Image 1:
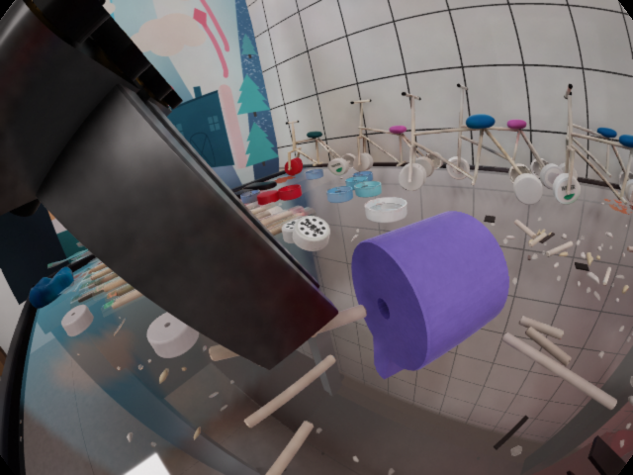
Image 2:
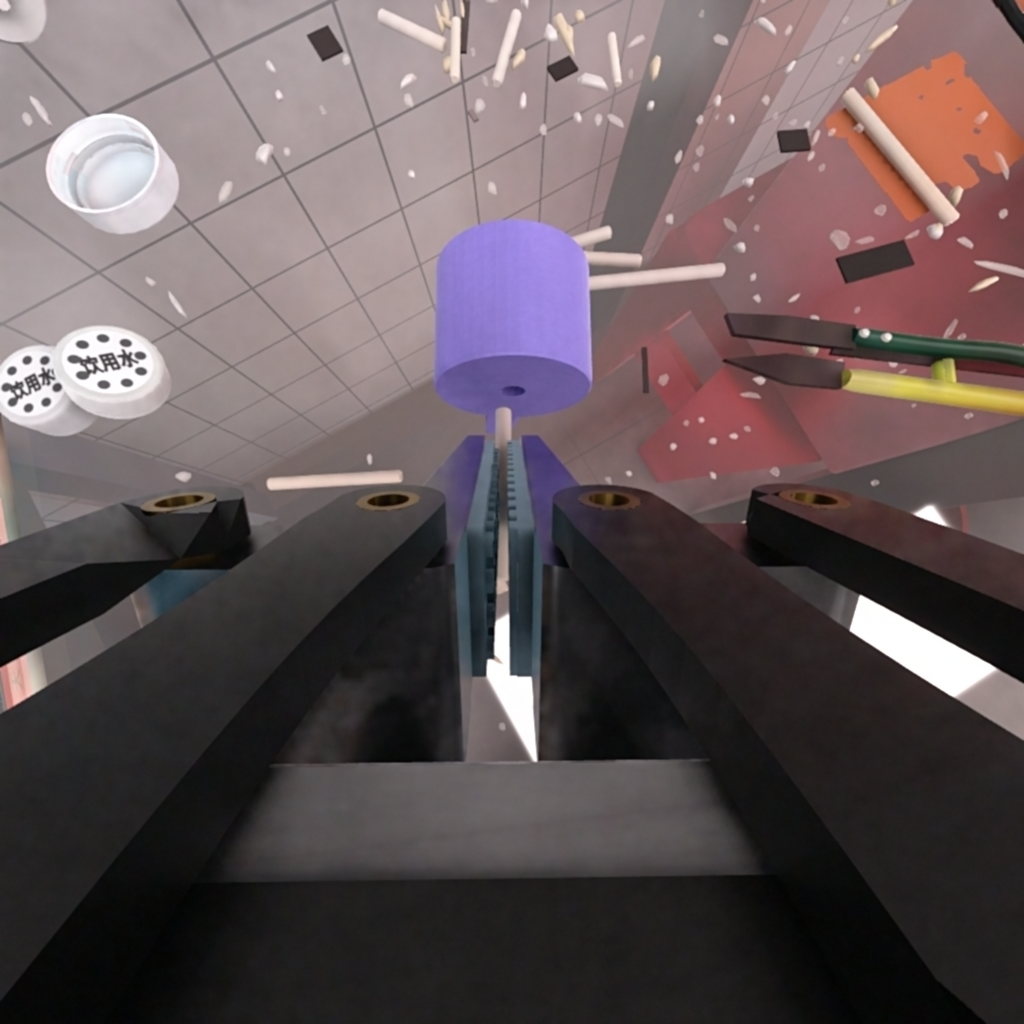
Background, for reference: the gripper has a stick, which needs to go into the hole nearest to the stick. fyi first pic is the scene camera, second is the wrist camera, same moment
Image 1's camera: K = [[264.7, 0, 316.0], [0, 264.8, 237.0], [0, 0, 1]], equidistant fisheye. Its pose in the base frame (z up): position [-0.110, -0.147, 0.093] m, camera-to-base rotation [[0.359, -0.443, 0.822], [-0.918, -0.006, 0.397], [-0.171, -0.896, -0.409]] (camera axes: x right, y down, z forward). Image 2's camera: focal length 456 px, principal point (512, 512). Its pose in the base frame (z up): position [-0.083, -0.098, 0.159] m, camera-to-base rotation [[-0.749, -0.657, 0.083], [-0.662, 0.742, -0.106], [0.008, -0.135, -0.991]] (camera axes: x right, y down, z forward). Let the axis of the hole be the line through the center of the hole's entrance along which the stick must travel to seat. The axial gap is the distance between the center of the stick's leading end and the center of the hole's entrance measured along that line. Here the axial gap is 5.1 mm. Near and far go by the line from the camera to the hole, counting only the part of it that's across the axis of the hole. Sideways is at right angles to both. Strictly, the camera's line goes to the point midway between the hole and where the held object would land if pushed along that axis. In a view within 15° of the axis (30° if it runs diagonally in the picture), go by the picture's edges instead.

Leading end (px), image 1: (364, 310)
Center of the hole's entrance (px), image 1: (383, 308)
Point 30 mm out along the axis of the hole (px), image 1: (287, 347)
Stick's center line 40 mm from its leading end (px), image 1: (231, 349)
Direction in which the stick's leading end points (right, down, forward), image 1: [0.93, -0.21, 0.29]
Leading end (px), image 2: (503, 409)
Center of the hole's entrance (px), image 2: (512, 391)
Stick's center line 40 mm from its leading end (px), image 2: (503, 556)
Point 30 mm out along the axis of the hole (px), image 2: (513, 499)
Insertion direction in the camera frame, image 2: [-0.01, -0.99, 0.13]
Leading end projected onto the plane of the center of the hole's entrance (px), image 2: (503, 391)
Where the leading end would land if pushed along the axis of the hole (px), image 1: (378, 304)
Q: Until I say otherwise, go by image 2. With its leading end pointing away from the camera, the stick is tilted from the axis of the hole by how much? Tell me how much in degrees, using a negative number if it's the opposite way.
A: +5
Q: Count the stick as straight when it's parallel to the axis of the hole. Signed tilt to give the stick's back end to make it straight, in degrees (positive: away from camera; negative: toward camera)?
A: +5°
